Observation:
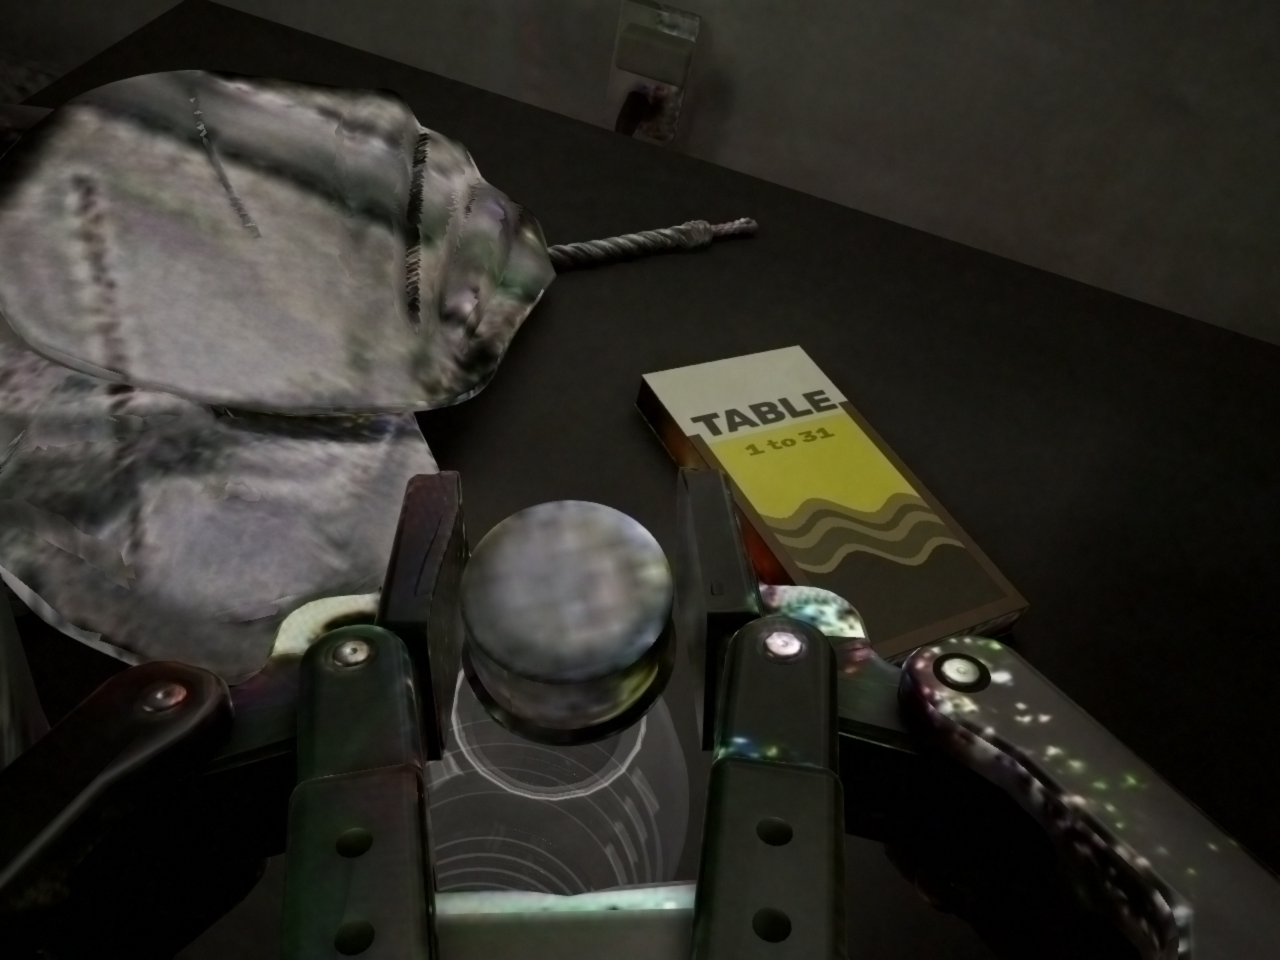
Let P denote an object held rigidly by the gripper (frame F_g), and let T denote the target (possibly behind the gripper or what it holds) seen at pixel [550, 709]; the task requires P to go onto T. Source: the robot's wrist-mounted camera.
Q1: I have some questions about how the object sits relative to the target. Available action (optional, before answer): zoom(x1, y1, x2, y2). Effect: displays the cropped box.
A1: zoom(210, 400, 770, 960)
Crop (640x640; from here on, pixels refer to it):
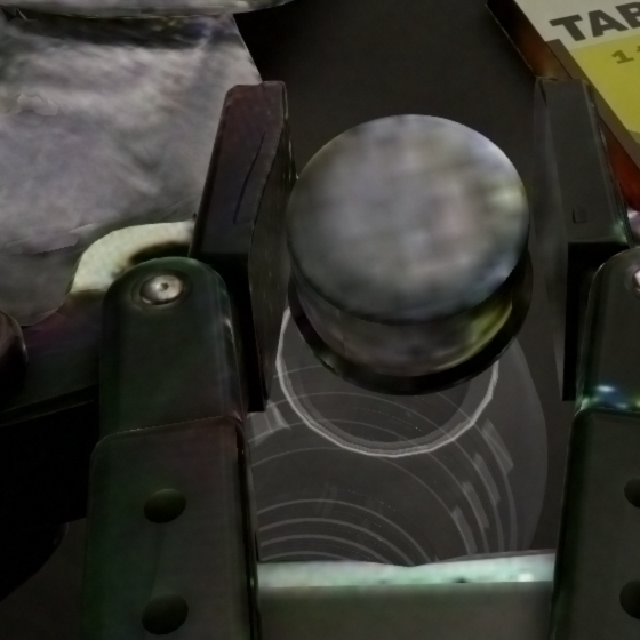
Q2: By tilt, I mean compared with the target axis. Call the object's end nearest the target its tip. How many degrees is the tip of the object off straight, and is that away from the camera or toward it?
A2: 11°, away from the camera
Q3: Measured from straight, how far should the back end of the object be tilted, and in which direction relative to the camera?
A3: 11°, away from the camera
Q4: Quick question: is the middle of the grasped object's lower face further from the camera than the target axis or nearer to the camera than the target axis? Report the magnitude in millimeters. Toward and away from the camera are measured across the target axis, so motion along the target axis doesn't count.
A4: Nearer, 3.5 mm
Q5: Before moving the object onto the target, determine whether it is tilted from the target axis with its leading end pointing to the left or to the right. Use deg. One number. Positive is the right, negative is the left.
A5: 8
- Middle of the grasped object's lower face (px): [410, 281]
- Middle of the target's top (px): [388, 353]
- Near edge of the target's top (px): [360, 466]
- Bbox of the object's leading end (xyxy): [289, 178, 532, 398]
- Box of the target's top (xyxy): [262, 253, 510, 468]
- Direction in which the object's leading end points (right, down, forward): [-0.02, 0.59, 0.80]
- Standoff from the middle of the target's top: 22.6 mm
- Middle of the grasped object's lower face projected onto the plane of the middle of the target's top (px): [388, 374]
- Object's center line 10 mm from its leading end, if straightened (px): [422, 234]
